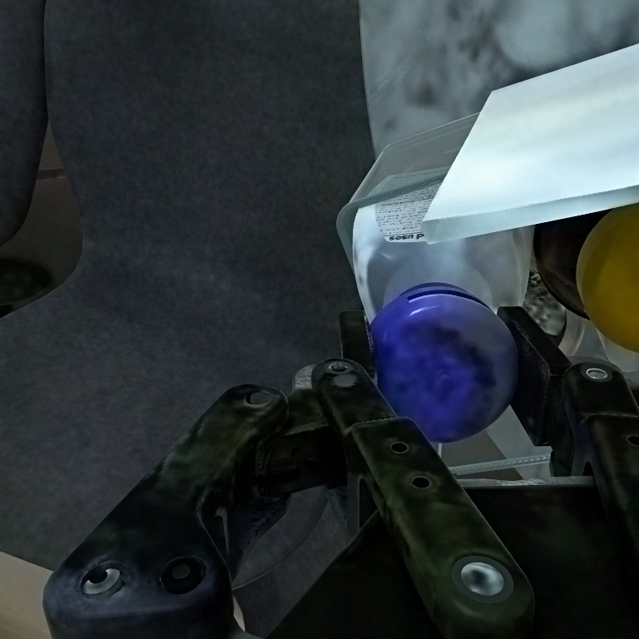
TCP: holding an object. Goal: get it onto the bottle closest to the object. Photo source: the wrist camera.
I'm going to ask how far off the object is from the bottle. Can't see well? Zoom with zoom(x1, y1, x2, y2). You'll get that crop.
zoom(310, 230, 560, 480)
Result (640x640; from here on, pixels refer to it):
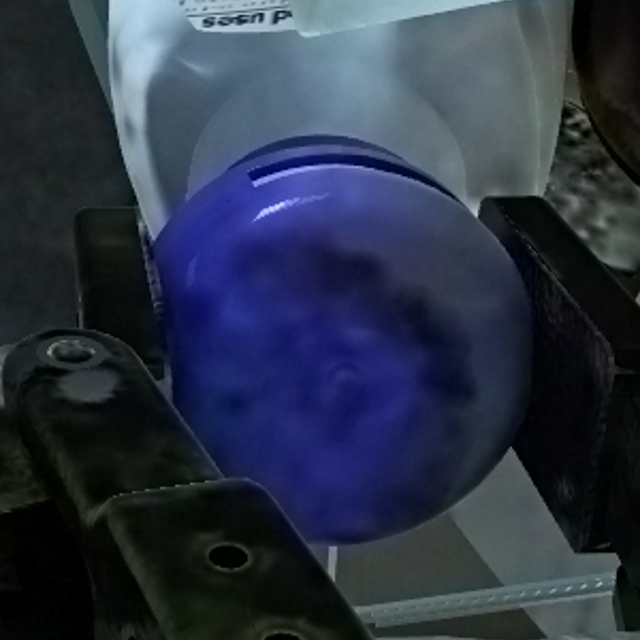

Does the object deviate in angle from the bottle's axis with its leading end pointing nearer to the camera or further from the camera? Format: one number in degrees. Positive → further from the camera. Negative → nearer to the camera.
11

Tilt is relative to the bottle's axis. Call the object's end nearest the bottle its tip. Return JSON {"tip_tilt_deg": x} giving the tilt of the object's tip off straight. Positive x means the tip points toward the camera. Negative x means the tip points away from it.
{"tip_tilt_deg": -11}

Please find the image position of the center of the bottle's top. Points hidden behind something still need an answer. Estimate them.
[320, 253]

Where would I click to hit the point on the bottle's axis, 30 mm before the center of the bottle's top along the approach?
[308, 395]

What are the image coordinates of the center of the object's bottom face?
[315, 324]

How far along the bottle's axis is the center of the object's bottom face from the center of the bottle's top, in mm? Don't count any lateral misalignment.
17 mm

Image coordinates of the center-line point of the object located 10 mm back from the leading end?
[333, 359]

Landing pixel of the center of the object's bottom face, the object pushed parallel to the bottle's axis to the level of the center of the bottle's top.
[321, 251]

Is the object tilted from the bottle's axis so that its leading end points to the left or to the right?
left

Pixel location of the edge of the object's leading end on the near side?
[322, 143]

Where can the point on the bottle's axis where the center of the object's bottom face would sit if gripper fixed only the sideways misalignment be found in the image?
[314, 326]

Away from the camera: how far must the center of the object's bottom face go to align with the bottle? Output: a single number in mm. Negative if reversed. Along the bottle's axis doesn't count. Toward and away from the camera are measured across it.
0

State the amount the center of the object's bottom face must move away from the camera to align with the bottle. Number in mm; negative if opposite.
0

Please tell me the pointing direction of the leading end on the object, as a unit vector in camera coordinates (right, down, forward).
[0.00, -0.29, 0.96]
